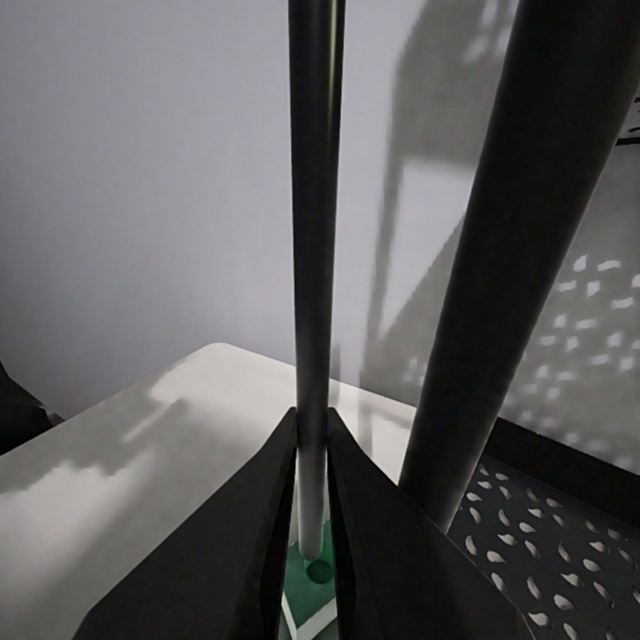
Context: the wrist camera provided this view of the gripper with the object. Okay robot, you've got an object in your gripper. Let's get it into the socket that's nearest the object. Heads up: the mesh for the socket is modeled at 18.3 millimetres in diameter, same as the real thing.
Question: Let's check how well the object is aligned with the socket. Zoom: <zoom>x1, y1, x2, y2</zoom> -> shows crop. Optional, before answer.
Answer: <zoom>240, 470, 380, 610</zoom>
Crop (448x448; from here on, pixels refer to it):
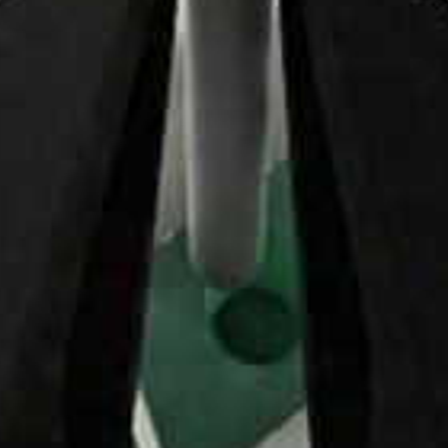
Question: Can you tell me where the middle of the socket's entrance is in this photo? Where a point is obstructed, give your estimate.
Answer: (258, 293)
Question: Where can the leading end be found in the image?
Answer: (226, 246)
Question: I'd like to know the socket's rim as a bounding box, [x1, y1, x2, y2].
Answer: [205, 229, 310, 365]
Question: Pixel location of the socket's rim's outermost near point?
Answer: (255, 366)
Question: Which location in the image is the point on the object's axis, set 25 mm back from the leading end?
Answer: (227, 156)
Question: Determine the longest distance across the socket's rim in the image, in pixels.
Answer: 136
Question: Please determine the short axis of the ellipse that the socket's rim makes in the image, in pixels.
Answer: 104
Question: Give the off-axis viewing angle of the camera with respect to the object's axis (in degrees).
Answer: 25
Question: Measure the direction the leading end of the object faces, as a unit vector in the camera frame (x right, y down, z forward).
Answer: [-0.02, 0.92, 0.39]
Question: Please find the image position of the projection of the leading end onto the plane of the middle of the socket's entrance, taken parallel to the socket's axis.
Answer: (225, 282)
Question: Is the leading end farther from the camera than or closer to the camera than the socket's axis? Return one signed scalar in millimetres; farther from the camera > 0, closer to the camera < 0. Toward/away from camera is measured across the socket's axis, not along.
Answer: 1
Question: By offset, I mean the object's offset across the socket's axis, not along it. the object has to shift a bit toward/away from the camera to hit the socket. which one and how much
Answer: toward, 1 mm
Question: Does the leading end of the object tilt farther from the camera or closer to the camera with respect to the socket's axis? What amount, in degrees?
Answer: 1° closer
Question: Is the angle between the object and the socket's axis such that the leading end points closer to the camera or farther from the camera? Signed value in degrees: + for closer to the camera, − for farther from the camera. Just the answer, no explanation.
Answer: 1
